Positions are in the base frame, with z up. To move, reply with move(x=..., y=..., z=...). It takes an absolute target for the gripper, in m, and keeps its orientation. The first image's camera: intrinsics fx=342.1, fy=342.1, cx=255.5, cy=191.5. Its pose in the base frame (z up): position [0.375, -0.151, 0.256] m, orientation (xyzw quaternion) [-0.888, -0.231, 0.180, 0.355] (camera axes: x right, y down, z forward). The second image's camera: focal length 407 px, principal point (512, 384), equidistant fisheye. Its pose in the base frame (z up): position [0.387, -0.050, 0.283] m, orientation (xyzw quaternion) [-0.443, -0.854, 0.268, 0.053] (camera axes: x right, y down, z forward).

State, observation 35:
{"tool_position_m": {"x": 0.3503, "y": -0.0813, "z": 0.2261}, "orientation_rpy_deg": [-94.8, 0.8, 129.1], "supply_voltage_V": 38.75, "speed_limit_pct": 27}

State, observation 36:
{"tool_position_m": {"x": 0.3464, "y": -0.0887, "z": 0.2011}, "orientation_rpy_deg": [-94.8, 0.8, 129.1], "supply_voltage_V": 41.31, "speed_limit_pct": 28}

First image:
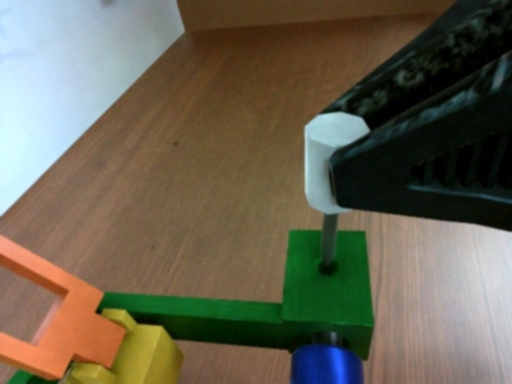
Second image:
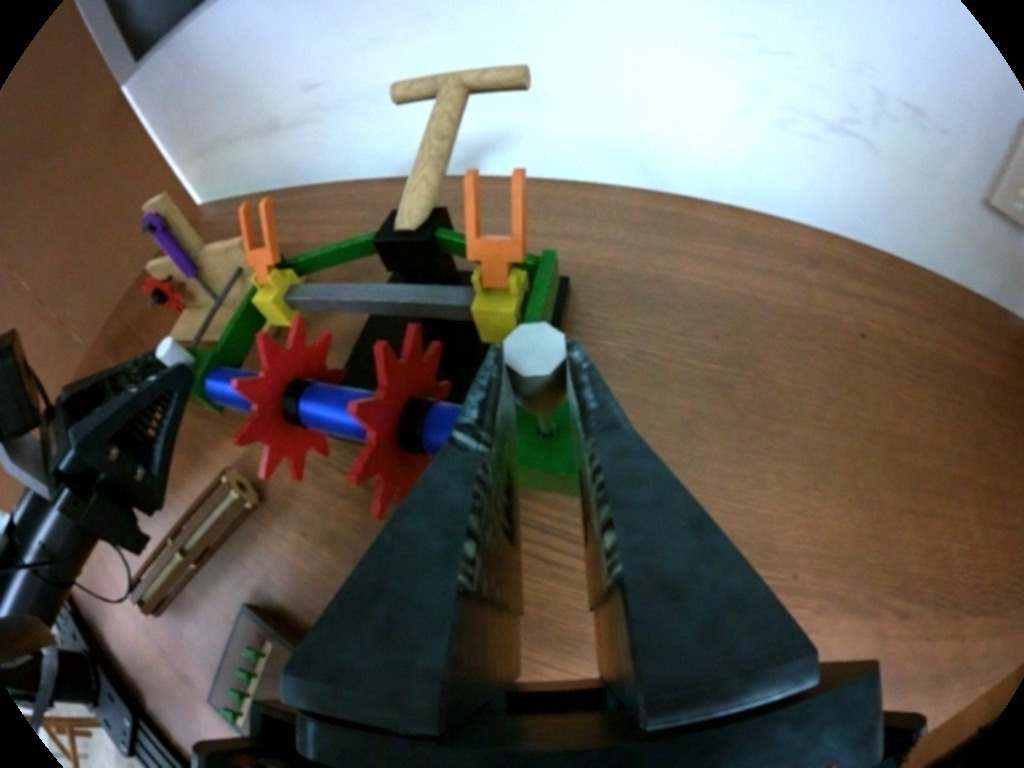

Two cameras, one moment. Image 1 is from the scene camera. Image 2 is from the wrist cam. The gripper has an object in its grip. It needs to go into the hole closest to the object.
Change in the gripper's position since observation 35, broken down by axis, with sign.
{"x": -0.0039, "y": -0.0074, "z": -0.0250}
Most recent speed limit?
28%
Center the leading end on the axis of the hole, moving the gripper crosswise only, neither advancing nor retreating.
move(x=0.3462, y=-0.0889, z=0.2011)
